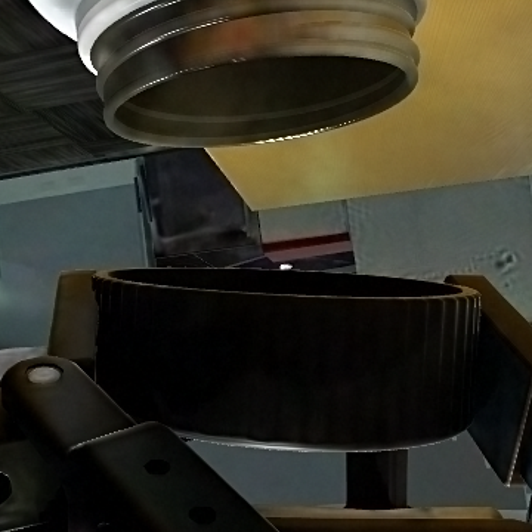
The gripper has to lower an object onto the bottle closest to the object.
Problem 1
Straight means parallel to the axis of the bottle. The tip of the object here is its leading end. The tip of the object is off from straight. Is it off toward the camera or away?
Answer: toward
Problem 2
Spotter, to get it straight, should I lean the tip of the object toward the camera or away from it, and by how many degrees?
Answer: Away from the camera, 8°
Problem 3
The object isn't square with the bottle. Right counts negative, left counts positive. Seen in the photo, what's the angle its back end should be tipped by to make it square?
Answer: -9°
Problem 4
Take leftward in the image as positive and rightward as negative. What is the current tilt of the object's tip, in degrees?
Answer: -9°
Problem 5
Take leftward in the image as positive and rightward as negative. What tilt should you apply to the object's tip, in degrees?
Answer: 9°
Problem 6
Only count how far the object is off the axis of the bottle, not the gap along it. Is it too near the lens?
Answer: Yes
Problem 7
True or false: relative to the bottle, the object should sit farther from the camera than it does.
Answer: True
